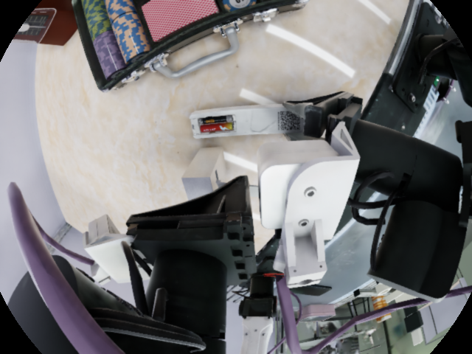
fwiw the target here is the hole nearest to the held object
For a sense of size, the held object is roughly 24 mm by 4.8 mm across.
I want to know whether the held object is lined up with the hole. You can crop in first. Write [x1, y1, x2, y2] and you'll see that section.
[160, 140, 260, 240]
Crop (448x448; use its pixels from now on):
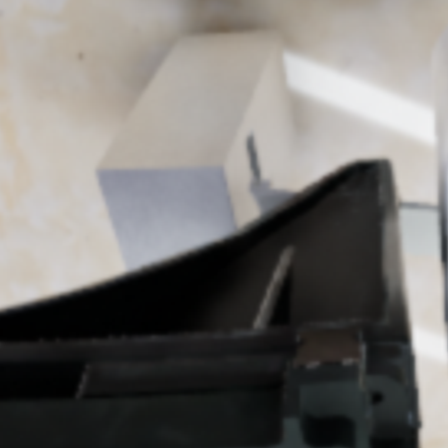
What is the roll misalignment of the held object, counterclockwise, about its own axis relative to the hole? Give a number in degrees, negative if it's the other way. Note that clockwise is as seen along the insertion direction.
23
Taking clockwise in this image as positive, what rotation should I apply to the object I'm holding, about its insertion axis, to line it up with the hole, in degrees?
+23°
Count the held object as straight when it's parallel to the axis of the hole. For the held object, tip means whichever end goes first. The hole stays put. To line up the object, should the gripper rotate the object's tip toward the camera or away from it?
Rotate the tip 11° toward the camera.
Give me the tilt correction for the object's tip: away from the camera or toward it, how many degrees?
Toward the camera, 11°
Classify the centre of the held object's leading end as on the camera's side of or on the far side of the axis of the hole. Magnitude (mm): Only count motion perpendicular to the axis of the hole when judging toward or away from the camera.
Hard to tell from this view: probably between 22.0 mm to the camera's side and 6.0 mm to the camera's side. I'd look again from closer, or from another side.
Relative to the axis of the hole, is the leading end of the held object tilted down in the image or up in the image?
Up
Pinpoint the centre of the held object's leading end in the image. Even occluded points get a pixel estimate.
(264, 208)
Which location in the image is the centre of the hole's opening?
(256, 175)
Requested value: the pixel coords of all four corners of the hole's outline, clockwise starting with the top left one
(251, 127), (266, 206), (261, 222), (246, 142)
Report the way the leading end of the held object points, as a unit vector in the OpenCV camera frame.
[-0.94, -0.07, 0.34]
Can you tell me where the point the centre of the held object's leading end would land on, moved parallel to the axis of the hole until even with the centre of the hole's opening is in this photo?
(242, 209)
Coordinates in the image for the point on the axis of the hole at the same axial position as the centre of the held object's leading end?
(277, 175)
